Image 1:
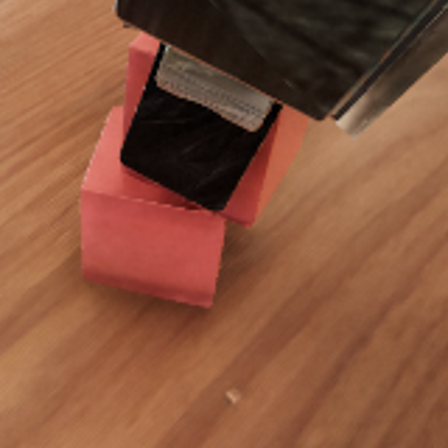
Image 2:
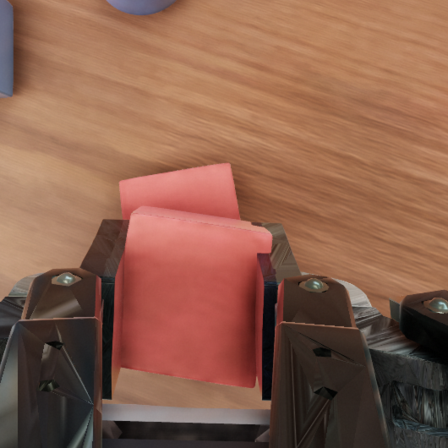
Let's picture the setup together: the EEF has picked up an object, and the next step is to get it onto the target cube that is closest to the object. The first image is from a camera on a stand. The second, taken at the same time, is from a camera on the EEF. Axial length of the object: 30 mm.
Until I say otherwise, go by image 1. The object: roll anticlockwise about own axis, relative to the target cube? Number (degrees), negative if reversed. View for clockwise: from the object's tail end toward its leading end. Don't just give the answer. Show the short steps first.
Across its leading end, its midline runs from (151, 134) to (277, 187)
Matched to the target cube, that would run from (145, 145) to (282, 173)
So it's rolled about 18° clockwise
=> -18
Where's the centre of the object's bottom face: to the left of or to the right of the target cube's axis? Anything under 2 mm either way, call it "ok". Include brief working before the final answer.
Leading end at (212, 159), target cube at (165, 155)
Gap along the axis ≈ 0.7 mm
Pushed straight on, it lands at (212, 161)
Its miss has a component of 47.4 px to the right
Scale that way ≈ 4.82 px/mm
Offset = 47.4 / 4.82 = 9.8 mm
=> right
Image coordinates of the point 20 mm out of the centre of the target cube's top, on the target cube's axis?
(173, 76)
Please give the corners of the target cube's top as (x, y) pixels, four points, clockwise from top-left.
(112, 103), (242, 125), (229, 217), (78, 188)
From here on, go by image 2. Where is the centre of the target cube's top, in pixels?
(183, 232)
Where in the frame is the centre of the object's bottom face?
(191, 275)
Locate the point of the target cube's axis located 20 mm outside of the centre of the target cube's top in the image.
(180, 239)
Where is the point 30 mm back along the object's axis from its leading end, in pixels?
(191, 301)
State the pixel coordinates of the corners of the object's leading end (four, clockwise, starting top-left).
(141, 204), (259, 222), (244, 350), (121, 330)
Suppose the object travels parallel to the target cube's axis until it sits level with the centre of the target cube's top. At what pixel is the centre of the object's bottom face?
(191, 275)
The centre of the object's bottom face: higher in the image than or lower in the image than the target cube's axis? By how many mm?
lower, 9.6 mm
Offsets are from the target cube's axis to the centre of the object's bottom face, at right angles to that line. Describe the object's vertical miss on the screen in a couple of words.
Too far down
